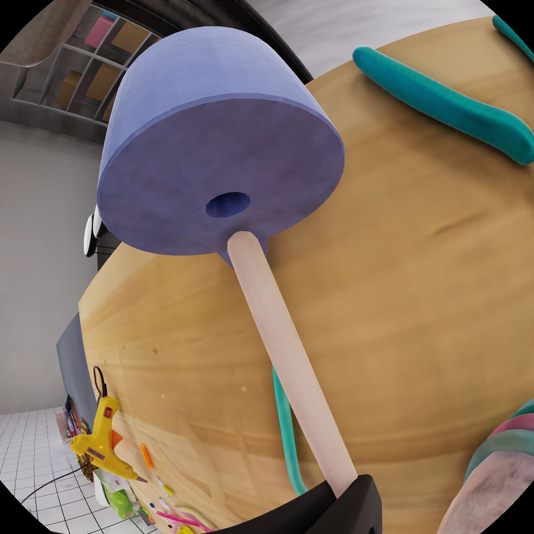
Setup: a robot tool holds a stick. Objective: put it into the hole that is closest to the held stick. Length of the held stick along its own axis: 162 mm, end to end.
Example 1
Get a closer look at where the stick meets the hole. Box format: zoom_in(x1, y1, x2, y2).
zoom_in(130, 160, 340, 370)
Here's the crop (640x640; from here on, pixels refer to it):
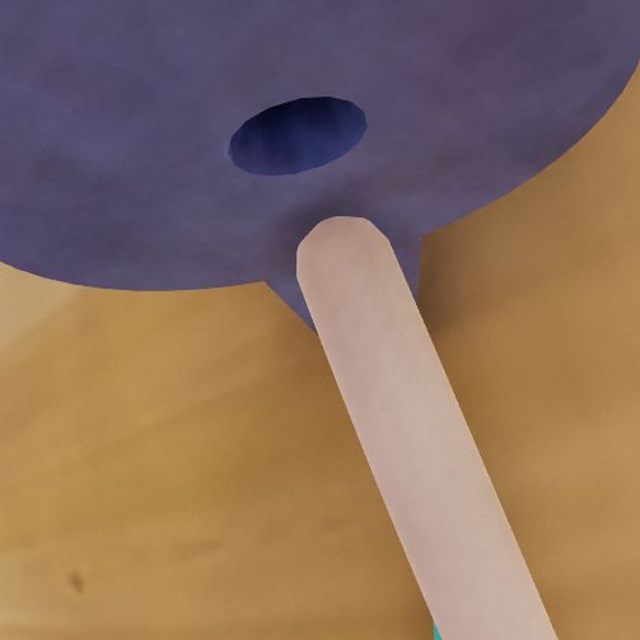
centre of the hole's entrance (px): (298, 138)
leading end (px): (329, 225)
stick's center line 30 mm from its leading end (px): (482, 589)
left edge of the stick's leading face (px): (291, 240)
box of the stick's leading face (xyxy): [290, 203, 366, 246]
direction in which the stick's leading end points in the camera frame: [-0.39, -0.89, 0.23]
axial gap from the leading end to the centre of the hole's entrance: 3 mm
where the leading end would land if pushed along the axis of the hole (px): (320, 194)
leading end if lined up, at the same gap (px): (307, 174)
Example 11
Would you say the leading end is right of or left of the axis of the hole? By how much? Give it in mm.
right, 1 mm
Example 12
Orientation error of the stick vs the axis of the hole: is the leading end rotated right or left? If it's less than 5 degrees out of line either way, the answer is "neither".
left
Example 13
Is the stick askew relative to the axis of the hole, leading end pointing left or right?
left
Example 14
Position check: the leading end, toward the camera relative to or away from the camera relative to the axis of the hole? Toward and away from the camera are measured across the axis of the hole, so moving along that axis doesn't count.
away
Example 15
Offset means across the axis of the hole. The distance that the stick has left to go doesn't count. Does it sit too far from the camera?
Yes.
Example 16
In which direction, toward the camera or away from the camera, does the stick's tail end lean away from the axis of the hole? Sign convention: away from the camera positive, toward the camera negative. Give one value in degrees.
0
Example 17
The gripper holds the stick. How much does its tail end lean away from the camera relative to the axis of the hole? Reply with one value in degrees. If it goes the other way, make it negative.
0
